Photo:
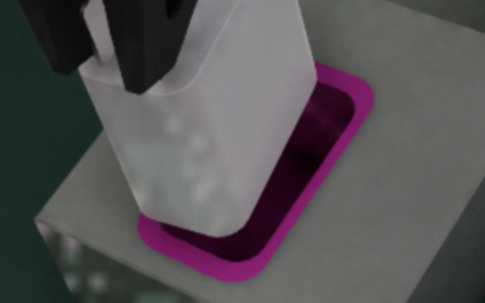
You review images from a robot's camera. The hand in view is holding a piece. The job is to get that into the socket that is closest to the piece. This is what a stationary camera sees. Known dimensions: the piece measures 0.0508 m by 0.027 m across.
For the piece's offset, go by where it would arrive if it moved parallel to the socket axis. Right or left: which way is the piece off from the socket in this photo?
It's off to the left.
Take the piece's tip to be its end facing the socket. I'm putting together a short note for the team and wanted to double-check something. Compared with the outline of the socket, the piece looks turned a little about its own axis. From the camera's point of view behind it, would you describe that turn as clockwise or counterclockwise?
Counterclockwise
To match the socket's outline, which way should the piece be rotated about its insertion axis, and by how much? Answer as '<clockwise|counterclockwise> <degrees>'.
clockwise 8.2
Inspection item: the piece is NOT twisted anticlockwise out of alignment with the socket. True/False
False
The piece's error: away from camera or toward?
Away from the camera.
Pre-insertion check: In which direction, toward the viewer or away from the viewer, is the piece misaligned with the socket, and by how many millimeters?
Away from the viewer, 3.0 mm
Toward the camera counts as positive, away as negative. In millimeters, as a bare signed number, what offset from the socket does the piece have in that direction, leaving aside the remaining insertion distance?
-3.0
